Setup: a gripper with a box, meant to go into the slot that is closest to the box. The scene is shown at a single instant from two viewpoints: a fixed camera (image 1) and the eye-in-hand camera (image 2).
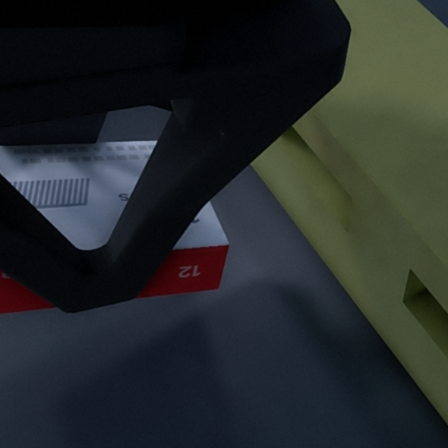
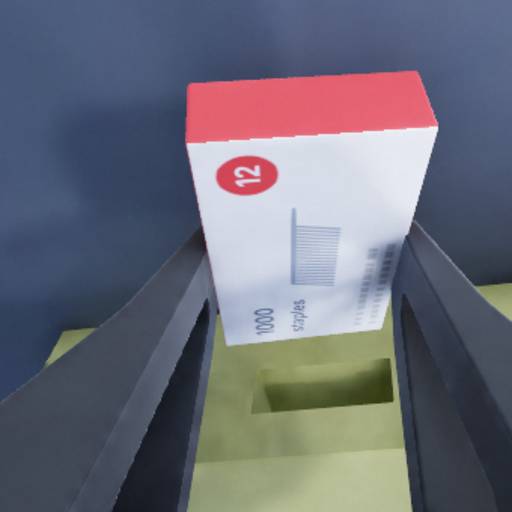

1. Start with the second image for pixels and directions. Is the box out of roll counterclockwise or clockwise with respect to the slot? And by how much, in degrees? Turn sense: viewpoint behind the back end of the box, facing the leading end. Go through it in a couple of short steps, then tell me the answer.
Across its leading end, its midline runs from (225, 320) to (376, 304)
Matched to the slot, that would run from (225, 310) to (377, 314)
So it's rolled about 8° counterclockwise
Answer: 8 degrees counterclockwise

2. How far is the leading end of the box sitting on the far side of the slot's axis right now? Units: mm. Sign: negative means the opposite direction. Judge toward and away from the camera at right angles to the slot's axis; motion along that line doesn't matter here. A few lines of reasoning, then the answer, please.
The second image: leading end at (302, 312), slot at (322, 385)
The first image: leading end at (199, 210), slot at (305, 161)
Let g be the gap along the axis, d the offset away from the second image's camera, and s the offset to the right in the second image
s ≈ -0.1 mm
In the second image it looks 16.8 mm out along the axis: 0.63 g + 0.78 d = 16.8
In the first image it looks 25.4 mm out along the axis: 0.94 g + 0.23 d + 0.26 s = 25.4
Solving: g = 27.1 mm, d = -0.4 mm
Answer: -0.4

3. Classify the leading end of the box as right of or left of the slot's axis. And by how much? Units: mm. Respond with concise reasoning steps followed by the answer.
Leading end at (302, 312), slot at (322, 385)
Gap along the axis ≈ 27.2 mm
Pushed straight in, it lands at (321, 386)
Its miss has a component of 0.3 px left
Scale that way ≈ 3.84 px/mm
Offset = 0.3 / 3.84 = 0.1 mm
Answer: 0.1 mm left

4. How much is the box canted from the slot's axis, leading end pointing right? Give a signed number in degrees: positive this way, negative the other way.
-8

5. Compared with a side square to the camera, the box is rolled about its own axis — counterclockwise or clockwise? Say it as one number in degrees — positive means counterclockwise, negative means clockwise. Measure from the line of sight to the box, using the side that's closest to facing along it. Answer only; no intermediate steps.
9

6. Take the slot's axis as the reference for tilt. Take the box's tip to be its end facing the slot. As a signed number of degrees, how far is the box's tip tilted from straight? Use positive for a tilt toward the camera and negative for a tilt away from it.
-20°

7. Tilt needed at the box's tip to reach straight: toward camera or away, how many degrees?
Toward, 20°
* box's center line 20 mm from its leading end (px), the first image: (108, 217)
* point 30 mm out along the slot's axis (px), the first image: (188, 216)
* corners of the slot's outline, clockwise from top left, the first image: (263, 91), (352, 198), (348, 234), (265, 130)
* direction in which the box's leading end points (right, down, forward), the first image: [0.91, -0.05, 0.42]
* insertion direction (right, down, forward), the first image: [0.85, -0.41, 0.33]
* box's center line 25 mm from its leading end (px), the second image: (304, 256)
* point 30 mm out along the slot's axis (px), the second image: (299, 303)
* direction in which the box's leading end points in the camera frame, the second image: [-0.04, 0.66, 0.75]
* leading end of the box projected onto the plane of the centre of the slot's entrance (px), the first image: (305, 160)

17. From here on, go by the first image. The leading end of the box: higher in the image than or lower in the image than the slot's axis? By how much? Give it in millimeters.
0.1 mm higher

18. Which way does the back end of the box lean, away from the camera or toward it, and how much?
Toward the camera, 8 degrees.

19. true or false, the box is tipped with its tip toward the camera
false
